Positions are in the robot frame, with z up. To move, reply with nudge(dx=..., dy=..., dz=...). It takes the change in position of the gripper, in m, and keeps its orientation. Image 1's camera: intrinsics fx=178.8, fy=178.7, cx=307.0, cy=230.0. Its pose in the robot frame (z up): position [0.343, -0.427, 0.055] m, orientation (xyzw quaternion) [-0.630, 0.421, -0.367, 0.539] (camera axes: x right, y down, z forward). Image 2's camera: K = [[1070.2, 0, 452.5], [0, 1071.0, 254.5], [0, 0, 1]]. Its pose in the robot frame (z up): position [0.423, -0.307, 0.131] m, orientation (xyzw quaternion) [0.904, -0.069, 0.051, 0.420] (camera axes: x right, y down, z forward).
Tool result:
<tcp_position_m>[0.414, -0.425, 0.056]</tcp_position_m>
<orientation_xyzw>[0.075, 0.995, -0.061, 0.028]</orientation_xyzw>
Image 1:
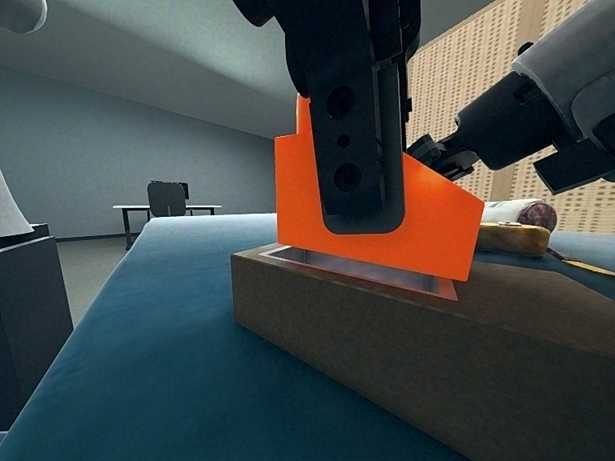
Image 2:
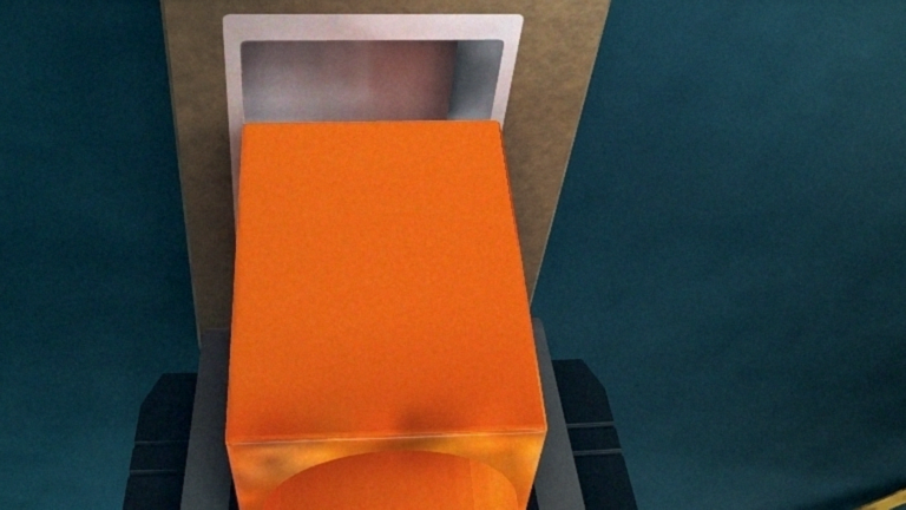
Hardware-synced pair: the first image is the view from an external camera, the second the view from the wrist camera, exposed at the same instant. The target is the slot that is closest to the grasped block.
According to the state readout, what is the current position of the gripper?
[0.414, -0.425, 0.056]
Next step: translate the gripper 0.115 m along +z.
nudge(dx=0.000, dy=0.000, dz=0.115)
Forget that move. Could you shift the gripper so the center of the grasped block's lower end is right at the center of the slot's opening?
nudge(dx=0.000, dy=0.005, dz=-0.005)
